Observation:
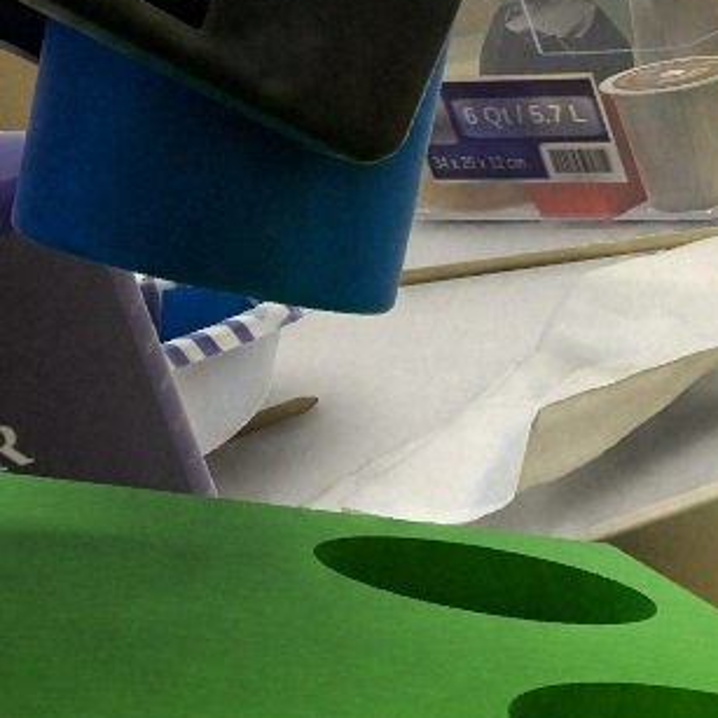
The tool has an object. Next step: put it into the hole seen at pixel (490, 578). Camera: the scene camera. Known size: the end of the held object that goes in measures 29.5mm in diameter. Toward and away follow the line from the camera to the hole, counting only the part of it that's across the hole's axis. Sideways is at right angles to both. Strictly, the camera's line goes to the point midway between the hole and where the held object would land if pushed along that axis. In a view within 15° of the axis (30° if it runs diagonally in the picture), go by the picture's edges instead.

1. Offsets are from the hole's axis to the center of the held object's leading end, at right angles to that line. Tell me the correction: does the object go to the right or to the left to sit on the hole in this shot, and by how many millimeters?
To the right, 27.1 millimeters
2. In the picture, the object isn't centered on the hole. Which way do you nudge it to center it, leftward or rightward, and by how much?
Rightward, 27.1 mm
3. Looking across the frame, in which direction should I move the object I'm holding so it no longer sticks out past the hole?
To the right.
